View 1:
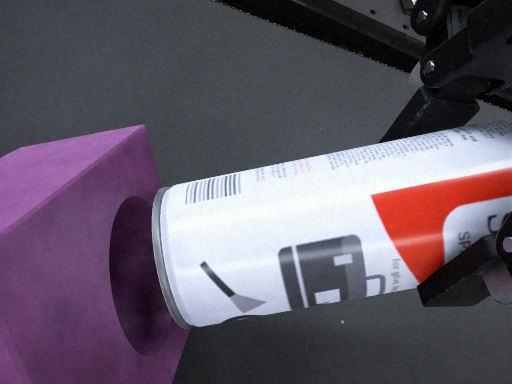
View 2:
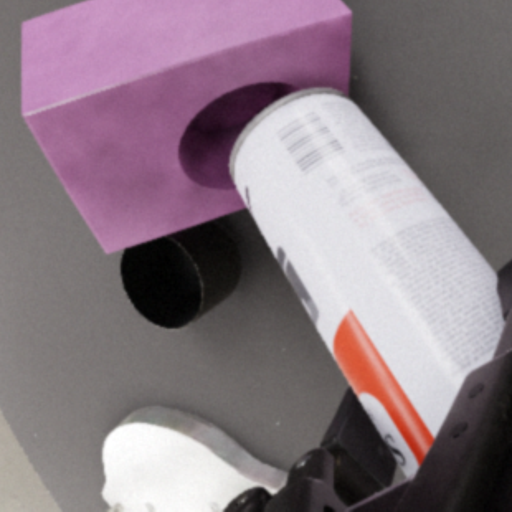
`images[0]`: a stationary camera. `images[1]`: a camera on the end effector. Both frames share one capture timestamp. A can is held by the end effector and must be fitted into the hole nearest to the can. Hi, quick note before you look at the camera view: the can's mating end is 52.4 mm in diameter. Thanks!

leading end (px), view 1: x=175, y=257
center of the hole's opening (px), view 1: x=146, y=273
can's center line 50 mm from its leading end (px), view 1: x=308, y=231
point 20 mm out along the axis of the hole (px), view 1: x=202, y=265
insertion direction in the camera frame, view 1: [-0.98, 0.16, 0.15]
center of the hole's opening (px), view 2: x=250, y=140
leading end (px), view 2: x=294, y=143
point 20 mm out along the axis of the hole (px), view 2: x=270, y=181
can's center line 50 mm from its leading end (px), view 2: x=367, y=249
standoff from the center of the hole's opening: 6.1 mm
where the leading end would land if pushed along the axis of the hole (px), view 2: x=288, y=132
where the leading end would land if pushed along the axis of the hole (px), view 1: x=159, y=259

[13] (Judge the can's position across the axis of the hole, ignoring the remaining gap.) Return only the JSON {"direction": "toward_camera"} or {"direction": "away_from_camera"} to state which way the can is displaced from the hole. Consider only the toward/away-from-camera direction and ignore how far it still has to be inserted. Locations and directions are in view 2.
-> {"direction": "away_from_camera"}

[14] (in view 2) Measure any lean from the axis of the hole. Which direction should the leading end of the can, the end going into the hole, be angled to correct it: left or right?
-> right

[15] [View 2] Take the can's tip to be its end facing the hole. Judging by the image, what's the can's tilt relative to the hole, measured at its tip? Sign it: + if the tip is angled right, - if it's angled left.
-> -4.5°

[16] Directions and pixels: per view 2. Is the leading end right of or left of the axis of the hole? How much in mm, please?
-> right, 13.7 mm

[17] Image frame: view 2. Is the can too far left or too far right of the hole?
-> right

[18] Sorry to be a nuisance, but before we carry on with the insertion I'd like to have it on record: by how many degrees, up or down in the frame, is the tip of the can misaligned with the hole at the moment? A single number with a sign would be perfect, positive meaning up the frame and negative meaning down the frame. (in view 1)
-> -2.5°

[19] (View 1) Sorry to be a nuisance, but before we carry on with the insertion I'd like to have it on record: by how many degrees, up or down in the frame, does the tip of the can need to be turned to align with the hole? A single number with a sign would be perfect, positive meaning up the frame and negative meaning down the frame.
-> +2.5°
